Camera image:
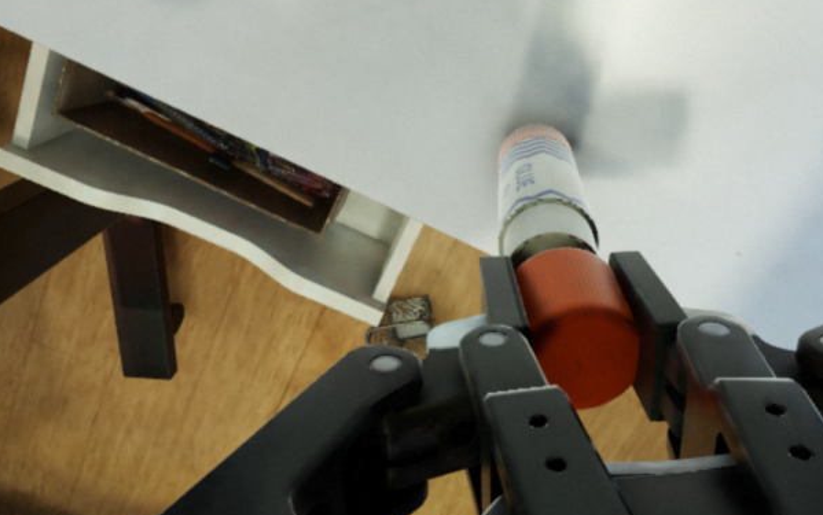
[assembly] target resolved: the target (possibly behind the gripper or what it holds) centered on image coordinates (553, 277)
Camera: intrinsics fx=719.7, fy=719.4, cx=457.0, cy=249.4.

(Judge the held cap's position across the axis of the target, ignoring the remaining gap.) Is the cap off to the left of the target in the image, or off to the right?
It's off to the right.
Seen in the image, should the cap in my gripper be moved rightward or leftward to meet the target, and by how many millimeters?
Leftward, 0.9 mm
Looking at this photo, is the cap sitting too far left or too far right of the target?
It's sitting too far right.
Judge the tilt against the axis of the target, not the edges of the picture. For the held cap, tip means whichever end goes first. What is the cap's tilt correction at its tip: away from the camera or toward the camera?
The tip needs 6.1° away from the camera.
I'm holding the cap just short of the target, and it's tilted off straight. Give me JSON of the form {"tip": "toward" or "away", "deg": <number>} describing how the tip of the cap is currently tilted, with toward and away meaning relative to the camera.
{"tip": "toward", "deg": 6.1}
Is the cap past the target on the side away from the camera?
Yes
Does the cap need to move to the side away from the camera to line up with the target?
No
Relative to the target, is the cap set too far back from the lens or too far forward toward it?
Too far back from the lens, 2.4 mm.
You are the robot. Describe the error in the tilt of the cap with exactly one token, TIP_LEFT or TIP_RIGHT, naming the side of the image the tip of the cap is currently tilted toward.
TIP_LEFT
